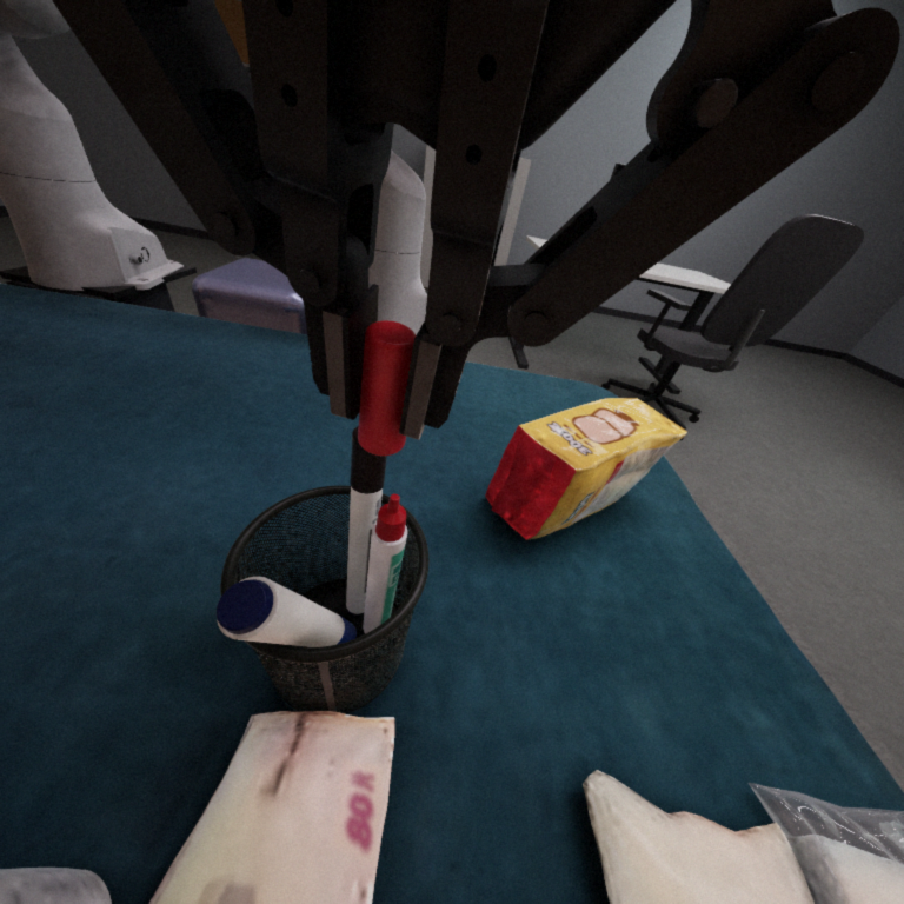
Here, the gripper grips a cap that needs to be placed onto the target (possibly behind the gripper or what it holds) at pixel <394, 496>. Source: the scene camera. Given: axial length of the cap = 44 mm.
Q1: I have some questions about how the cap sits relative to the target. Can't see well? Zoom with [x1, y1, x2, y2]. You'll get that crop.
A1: [250, 340, 470, 560]
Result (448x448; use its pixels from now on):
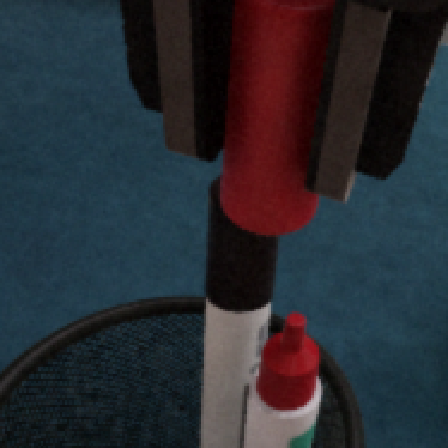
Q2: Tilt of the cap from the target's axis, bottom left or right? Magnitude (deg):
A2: left, 2°
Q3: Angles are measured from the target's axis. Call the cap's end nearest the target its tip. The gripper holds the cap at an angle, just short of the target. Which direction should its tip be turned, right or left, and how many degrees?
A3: Right, 2 degrees
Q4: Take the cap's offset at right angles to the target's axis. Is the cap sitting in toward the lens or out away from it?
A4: out
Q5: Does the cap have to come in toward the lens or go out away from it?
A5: in
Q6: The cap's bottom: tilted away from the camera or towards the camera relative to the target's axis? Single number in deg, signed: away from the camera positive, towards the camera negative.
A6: +9
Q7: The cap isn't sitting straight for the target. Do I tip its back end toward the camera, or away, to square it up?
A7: Away
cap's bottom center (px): [269, 199]
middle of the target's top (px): [295, 319]
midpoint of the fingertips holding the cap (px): [279, 111]
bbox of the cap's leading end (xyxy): [220, 166, 317, 236]
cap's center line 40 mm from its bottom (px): [287, 7]
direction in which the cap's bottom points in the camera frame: [-0.21, 0.65, 0.73]
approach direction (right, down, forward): [-0.17, 0.76, 0.63]
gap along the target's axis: 27.6 mm
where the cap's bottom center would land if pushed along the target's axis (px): [264, 303]
